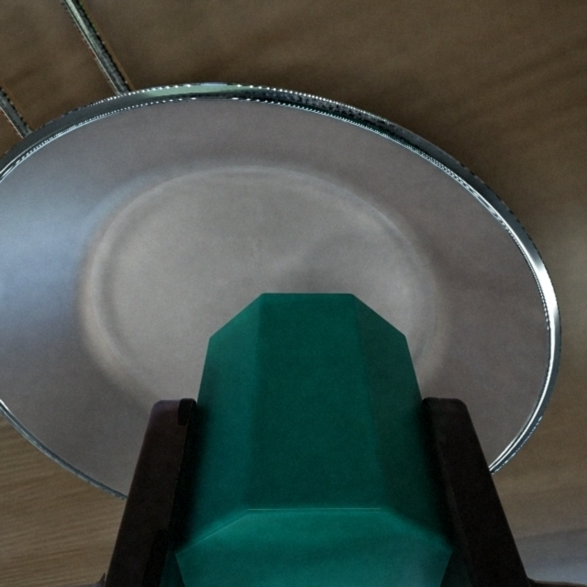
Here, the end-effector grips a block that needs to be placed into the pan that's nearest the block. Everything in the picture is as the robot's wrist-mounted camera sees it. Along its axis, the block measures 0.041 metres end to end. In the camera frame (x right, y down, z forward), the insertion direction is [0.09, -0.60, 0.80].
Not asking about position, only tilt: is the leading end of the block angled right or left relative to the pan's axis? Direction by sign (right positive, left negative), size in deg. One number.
-5

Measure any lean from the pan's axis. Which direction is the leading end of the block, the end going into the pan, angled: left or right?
left

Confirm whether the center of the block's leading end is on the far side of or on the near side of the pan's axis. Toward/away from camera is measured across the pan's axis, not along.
Near side

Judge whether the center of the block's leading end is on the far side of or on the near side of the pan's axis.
Near side
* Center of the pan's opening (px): (248, 389)
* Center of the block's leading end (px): (307, 362)
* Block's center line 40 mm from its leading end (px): (313, 572)
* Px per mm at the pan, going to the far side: 2.8
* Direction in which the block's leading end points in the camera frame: [0.00, -0.62, 0.79]
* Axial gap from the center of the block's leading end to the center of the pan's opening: 6.6 mm
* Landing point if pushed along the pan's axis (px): (308, 340)
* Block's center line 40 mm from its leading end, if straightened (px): (288, 568)
